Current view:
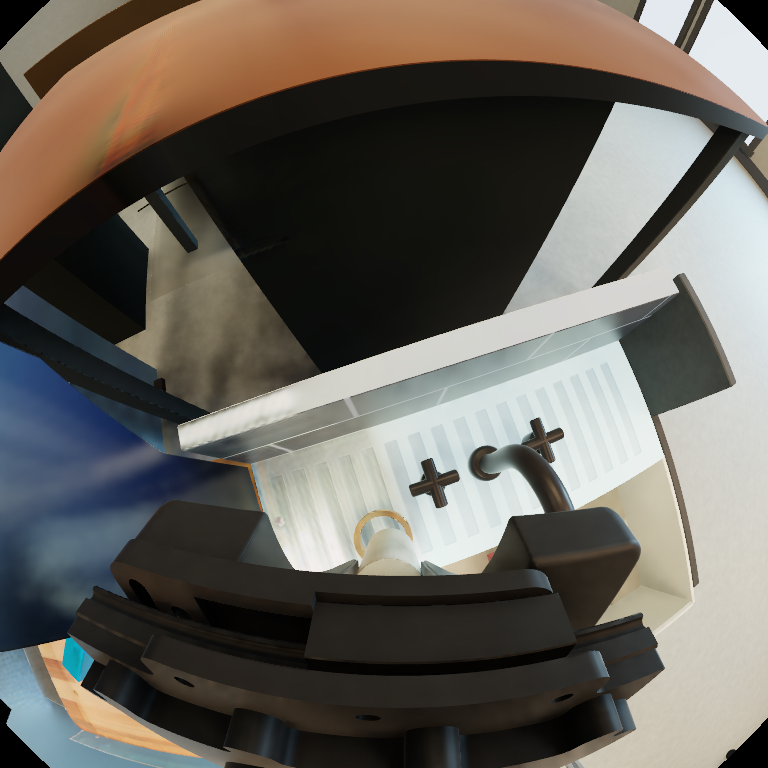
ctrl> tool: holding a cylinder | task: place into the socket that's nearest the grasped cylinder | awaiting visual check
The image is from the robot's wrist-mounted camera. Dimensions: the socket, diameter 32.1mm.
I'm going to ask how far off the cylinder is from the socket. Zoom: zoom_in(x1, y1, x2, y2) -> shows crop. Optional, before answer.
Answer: zoom_in(350, 510, 450, 610)
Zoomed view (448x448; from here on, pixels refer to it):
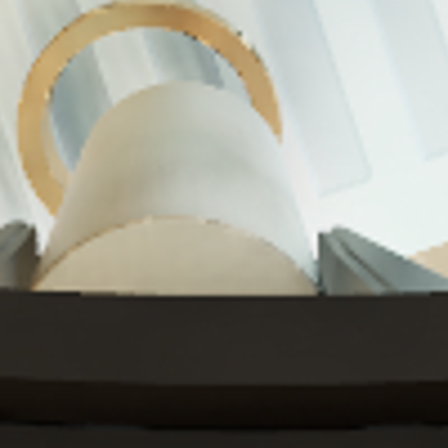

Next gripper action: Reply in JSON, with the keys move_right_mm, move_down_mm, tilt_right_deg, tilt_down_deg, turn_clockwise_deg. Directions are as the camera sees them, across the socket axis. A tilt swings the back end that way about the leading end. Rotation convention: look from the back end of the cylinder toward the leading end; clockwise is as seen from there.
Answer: {"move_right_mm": -5.1, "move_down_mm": -4.5, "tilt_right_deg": 0, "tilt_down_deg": -1, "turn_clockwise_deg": 0}
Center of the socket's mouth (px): [148, 131]
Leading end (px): [181, 179]
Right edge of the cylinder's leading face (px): [284, 178]
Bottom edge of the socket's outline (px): [148, 233]
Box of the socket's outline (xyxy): [42, 27, 255, 231]
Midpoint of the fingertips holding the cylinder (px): [165, 257]
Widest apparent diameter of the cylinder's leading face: 207 px
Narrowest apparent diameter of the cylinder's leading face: 194 px
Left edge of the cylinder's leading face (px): [77, 178]
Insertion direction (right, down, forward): [0.03, 0.28, 0.96]
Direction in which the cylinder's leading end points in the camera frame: [0.02, 0.27, 0.96]

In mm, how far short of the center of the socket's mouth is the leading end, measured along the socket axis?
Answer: Unclear from nearly end-on: roughly 5 to 30 mm. A side view would settle it.
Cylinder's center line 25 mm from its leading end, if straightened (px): [179, 215]
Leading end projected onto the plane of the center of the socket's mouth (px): [182, 159]
